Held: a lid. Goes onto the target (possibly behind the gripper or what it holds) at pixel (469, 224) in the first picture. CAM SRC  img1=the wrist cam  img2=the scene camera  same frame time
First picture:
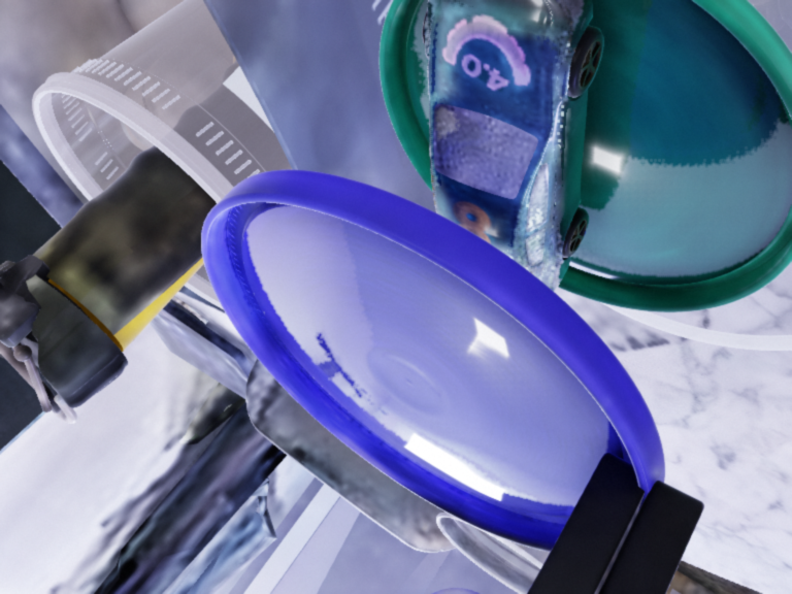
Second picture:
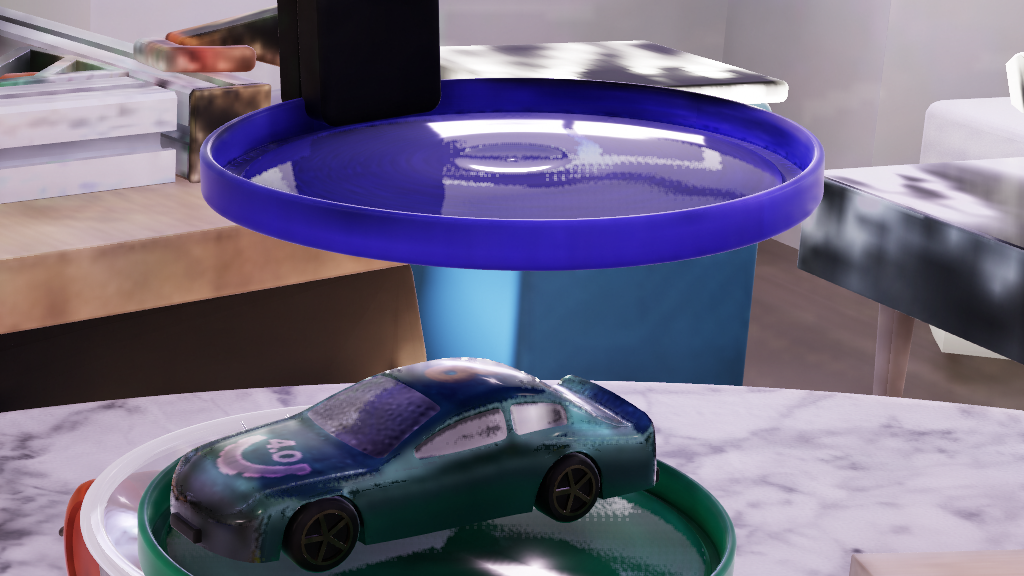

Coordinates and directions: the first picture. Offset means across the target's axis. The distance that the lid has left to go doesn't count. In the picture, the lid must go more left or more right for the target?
More left

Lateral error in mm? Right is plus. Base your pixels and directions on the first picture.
8.1 mm

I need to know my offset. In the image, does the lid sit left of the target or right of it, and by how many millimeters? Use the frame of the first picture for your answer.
Right of it, 8.1 mm

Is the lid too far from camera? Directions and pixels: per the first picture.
Yes

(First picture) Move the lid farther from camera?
No

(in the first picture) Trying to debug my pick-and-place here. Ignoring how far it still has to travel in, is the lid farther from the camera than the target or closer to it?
Farther

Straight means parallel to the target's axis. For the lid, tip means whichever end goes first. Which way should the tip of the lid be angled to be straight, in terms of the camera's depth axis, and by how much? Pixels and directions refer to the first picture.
Toward the camera, 3.8°
